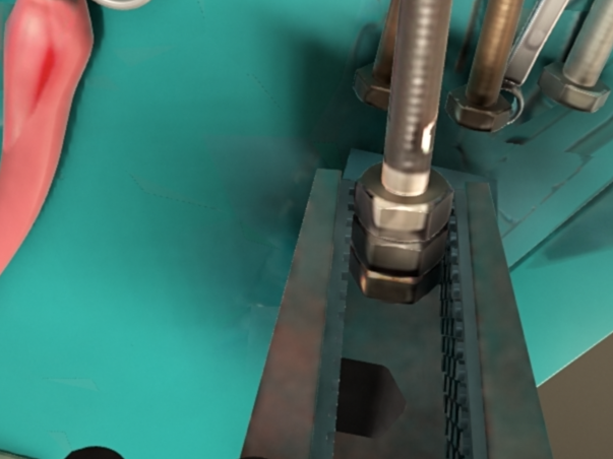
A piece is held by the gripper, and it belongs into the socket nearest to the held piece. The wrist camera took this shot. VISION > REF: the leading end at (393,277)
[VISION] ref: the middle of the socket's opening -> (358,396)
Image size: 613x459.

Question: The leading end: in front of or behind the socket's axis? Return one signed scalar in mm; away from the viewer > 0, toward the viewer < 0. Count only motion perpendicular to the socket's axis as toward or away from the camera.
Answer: 10.6
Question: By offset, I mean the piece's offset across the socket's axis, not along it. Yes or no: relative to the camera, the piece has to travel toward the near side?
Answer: Yes
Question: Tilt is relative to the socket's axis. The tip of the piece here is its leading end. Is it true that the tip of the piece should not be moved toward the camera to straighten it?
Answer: Yes
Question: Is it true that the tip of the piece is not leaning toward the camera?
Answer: No
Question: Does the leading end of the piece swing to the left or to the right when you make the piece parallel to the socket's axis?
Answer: Left
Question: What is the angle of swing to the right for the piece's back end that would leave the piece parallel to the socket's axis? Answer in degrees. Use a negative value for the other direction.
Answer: 6
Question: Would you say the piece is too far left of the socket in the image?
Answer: No
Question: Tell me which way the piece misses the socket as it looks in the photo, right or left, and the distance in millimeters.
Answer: Right, 1.4 millimeters
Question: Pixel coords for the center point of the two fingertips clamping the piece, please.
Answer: (397,229)
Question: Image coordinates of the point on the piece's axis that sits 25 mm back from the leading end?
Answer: (405,172)
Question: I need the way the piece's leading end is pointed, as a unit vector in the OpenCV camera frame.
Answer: [-0.09, 0.89, 0.44]
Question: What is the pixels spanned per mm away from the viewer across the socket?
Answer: 4.0
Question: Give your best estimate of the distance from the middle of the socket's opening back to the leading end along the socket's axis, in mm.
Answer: 24.3
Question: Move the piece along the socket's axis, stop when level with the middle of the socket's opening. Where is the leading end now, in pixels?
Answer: (373,358)
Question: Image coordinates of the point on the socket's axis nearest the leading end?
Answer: (377,312)
